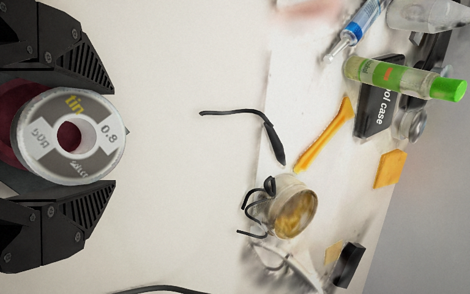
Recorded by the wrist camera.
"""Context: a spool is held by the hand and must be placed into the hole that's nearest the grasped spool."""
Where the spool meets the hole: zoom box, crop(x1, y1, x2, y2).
crop(0, 40, 190, 230)
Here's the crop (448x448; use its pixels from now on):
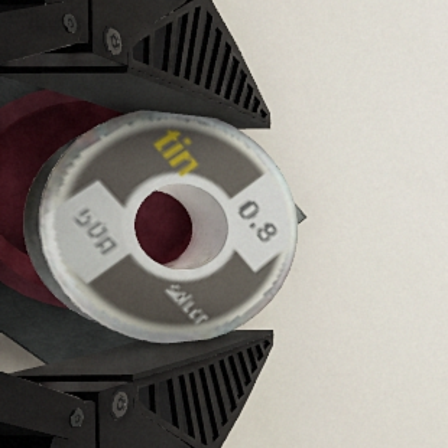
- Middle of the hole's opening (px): (103, 203)
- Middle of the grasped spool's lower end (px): (151, 227)
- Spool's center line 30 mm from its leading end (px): (183, 229)
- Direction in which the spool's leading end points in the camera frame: [-0.67, -0.04, 0.74]
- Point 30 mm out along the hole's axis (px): (111, 240)
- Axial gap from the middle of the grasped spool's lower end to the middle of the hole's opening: 16 mm
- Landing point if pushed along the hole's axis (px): (144, 209)
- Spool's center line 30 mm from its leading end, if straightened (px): (165, 269)

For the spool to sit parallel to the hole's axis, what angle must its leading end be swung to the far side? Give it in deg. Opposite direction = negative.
-17

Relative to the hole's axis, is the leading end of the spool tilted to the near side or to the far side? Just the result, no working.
Far side

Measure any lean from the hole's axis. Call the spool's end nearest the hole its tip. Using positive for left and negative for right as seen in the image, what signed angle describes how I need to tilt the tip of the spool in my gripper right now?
-11°

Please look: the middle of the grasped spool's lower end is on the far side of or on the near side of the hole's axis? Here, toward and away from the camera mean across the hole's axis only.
Far side

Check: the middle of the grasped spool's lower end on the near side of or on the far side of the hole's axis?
Far side
